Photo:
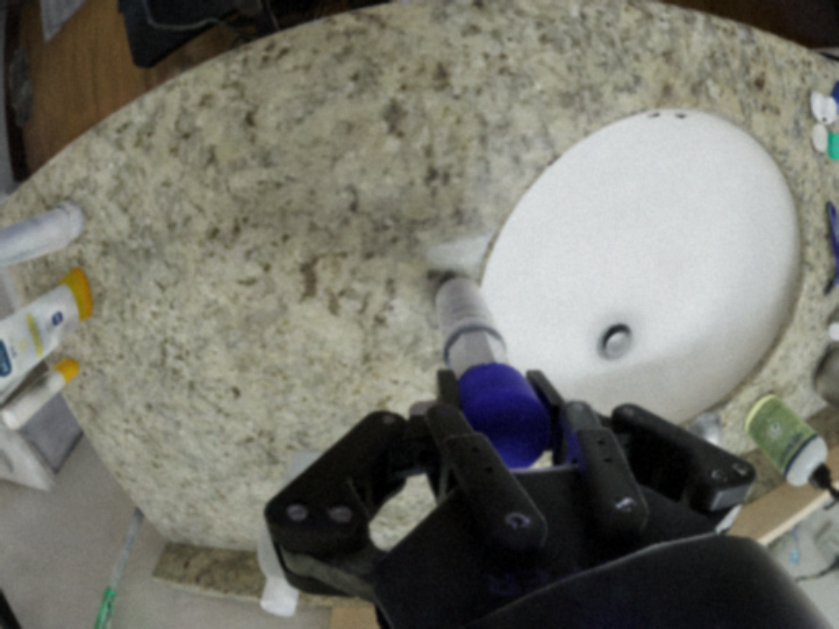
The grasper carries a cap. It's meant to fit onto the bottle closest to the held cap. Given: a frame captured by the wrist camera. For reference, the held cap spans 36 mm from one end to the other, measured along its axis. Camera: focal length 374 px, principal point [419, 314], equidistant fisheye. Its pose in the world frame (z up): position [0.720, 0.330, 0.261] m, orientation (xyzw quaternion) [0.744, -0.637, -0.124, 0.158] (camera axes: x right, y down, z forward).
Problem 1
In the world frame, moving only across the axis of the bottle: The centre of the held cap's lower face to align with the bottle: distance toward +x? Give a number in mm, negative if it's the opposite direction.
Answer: -2.4
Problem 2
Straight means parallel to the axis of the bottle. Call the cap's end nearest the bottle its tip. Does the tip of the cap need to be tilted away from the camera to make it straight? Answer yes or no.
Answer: no
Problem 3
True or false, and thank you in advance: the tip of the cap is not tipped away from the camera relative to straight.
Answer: False
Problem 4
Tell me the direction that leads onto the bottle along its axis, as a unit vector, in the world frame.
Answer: [0.00, 0.00, -1.00]
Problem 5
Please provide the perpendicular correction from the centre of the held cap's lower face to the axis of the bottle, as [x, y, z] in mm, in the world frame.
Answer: [-2.4, 0.1, 0.0]
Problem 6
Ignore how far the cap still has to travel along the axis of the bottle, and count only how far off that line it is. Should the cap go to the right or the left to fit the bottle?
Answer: It should go to the left.
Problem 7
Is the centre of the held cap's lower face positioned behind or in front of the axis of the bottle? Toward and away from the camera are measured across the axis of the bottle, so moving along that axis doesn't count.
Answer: In front
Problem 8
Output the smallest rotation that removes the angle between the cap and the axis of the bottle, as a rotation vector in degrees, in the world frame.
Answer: [3, -10, 0]
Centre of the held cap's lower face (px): [491, 401]
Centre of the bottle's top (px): [485, 389]
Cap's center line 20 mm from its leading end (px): [500, 423]
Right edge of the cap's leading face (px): [529, 388]
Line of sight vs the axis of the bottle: 36°
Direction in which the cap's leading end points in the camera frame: [0.01, -0.22, 0.98]
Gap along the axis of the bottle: 12.6 mm
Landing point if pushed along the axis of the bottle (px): [486, 385]
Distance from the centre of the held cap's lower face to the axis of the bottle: 2.4 mm
